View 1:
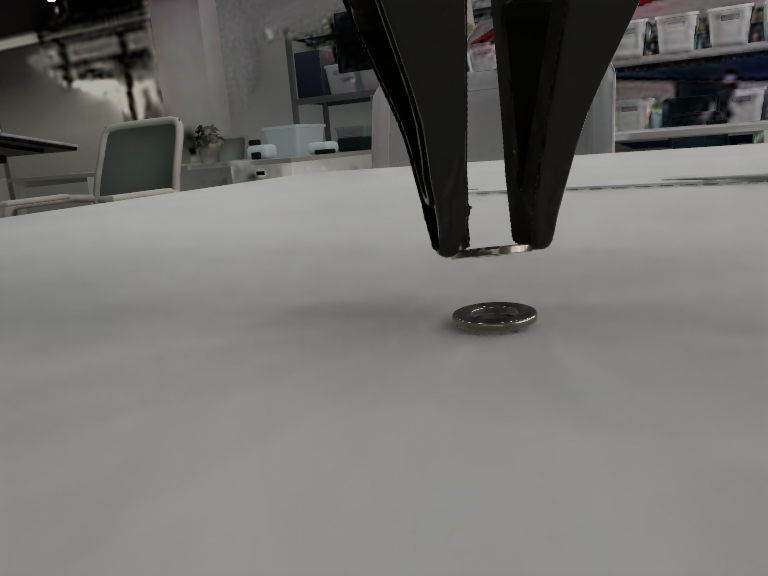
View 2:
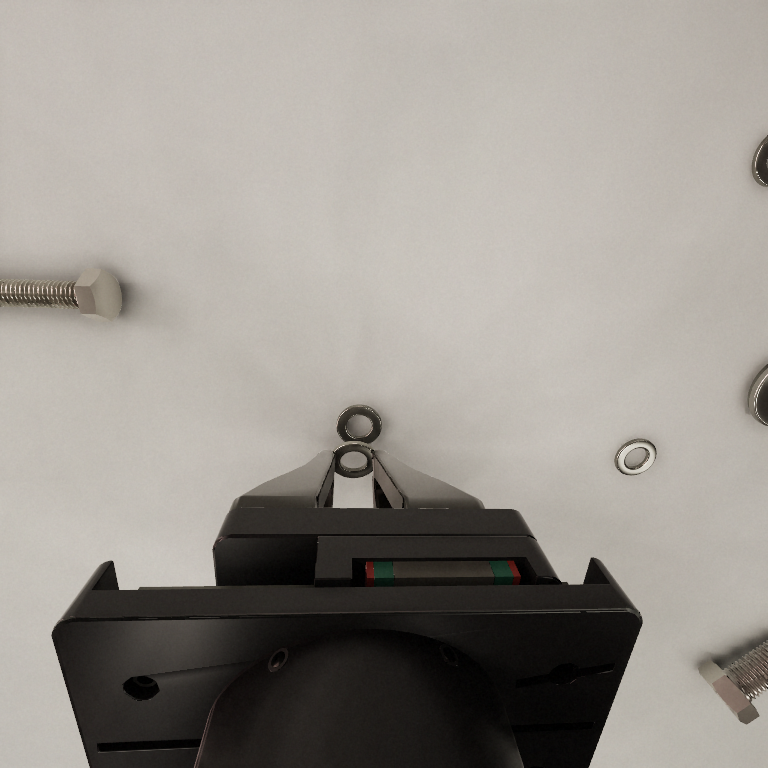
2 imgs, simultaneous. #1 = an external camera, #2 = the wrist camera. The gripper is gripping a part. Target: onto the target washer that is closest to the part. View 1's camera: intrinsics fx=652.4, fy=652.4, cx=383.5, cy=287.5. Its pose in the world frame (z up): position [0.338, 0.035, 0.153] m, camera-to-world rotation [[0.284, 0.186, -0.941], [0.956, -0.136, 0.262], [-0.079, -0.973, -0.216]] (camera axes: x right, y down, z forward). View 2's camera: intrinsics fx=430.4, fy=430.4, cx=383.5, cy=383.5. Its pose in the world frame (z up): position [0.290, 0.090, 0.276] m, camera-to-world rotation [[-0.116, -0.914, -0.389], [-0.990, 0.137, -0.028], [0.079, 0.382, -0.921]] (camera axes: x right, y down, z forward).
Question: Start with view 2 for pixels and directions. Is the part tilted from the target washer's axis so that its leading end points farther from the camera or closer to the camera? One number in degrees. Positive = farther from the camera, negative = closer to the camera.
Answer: -12
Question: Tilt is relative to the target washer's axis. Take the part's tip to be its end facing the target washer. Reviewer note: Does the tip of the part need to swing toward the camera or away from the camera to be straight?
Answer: The tip needs to swing 12° away from the camera.
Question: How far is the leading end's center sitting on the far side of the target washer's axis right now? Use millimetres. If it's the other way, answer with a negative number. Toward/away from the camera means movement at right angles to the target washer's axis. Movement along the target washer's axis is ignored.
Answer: 8
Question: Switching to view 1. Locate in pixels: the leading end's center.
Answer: [491, 256]
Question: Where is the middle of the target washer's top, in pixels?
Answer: [494, 311]
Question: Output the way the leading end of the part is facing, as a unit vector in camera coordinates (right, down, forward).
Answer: [0.10, 0.99, 0.01]
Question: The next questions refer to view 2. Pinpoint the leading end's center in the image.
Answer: [353, 458]
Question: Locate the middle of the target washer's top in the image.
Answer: [359, 426]
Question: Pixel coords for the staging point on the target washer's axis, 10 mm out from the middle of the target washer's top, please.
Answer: [359, 438]
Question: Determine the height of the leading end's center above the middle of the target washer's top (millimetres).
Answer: 12
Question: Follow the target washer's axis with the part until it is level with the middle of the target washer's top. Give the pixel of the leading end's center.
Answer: [353, 444]
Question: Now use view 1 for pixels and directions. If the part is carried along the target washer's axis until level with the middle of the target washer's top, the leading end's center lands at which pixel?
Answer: [493, 302]
